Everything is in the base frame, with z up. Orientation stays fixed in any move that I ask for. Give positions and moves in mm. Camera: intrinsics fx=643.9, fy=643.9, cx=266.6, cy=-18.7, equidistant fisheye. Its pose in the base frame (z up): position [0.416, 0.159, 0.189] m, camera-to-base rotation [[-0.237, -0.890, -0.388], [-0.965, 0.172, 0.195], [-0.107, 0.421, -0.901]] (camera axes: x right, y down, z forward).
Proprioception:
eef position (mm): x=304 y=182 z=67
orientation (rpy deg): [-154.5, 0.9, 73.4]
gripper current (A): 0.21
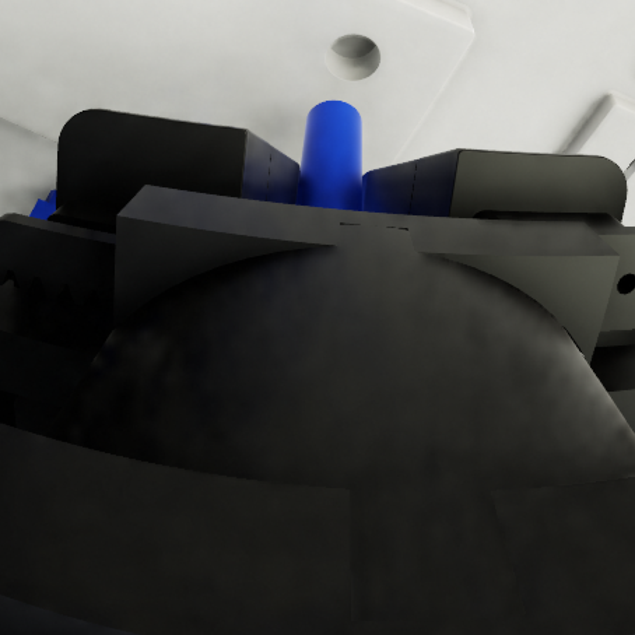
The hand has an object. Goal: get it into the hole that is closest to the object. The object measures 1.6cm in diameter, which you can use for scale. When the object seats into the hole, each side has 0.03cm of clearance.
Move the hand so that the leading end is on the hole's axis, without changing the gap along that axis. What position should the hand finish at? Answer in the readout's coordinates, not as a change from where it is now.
x=311 y=175 z=67
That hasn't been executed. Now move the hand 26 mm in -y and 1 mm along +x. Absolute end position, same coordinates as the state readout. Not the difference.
x=305 y=156 z=67
